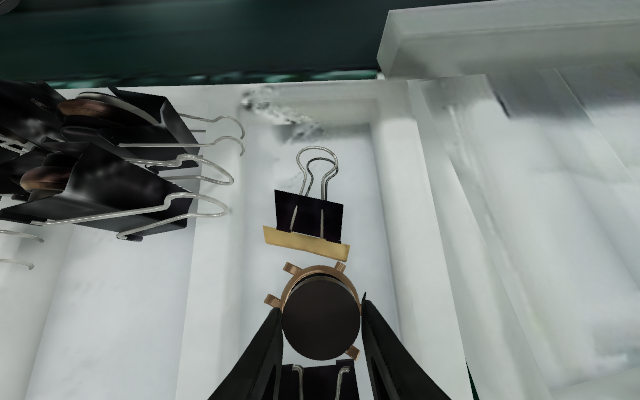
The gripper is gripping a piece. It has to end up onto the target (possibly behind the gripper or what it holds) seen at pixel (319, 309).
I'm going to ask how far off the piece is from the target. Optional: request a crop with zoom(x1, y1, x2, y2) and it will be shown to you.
zoom(200, 210, 380, 390)
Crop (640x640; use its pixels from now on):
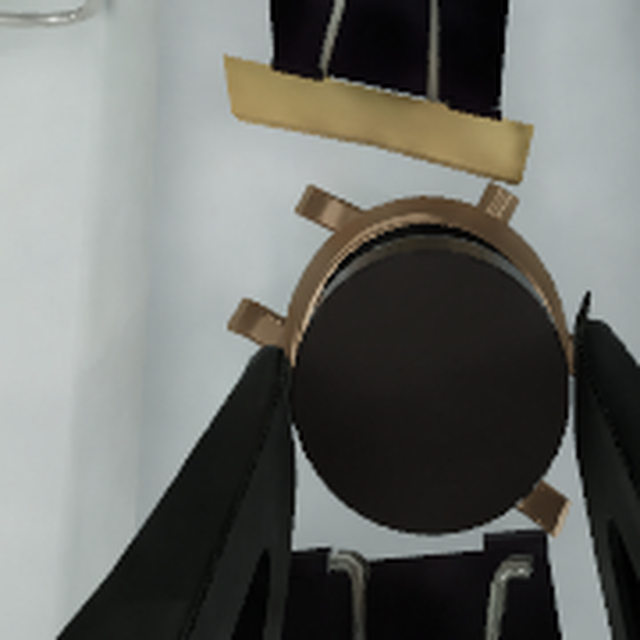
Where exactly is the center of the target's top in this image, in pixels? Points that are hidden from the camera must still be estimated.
(426, 353)
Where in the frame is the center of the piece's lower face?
(430, 364)
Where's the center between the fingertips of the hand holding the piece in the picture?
(432, 366)
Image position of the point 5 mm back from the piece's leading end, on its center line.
(430, 384)
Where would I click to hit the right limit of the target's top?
(567, 353)
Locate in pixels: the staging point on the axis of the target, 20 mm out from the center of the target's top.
(426, 390)
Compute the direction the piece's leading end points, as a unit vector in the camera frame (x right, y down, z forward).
[0.01, 0.04, 1.00]
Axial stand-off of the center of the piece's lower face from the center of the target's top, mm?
Hard to tell from nearly end-on: probably 0 to 10 mm. A look from the side would help.
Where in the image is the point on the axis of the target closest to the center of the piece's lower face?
(426, 363)
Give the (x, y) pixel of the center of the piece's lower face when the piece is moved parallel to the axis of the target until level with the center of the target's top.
(430, 354)
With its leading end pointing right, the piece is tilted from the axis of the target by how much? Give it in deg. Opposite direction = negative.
1
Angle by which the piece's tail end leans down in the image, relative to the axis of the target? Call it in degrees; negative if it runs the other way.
14
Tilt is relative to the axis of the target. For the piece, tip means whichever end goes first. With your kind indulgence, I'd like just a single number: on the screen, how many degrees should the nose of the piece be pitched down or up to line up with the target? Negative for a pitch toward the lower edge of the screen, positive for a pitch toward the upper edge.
-14°
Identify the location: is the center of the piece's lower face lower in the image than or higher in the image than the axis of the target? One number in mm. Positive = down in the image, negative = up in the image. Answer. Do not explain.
0.1
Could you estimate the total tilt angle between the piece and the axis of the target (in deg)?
14
